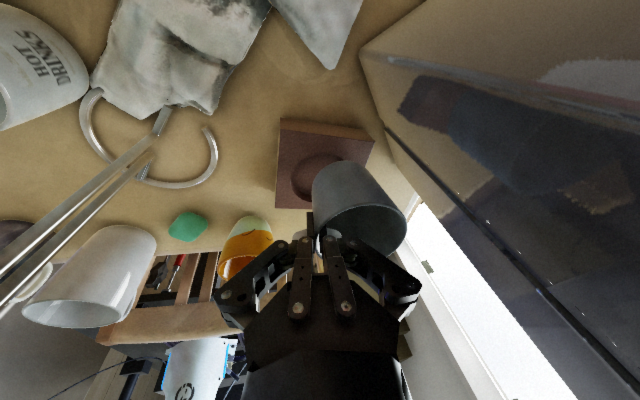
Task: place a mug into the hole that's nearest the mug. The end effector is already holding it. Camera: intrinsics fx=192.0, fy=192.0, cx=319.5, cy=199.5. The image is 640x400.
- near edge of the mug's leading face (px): (333, 162)
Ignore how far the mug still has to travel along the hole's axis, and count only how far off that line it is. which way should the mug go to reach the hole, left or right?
left
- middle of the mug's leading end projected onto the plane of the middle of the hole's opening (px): (336, 175)
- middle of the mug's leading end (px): (341, 187)
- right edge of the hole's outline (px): (349, 169)
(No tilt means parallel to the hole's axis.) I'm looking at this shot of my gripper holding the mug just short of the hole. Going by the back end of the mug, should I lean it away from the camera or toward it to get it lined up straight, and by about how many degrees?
Away from the camera, 5°
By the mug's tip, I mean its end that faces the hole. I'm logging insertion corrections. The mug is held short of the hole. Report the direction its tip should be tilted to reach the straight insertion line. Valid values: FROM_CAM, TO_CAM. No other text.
TO_CAM
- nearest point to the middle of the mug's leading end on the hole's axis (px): (324, 192)
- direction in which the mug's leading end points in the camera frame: [-0.11, -0.60, 0.79]
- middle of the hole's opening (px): (320, 180)
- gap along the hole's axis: 29.0 mm
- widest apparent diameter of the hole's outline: 61 px
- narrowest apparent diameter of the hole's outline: 49 px
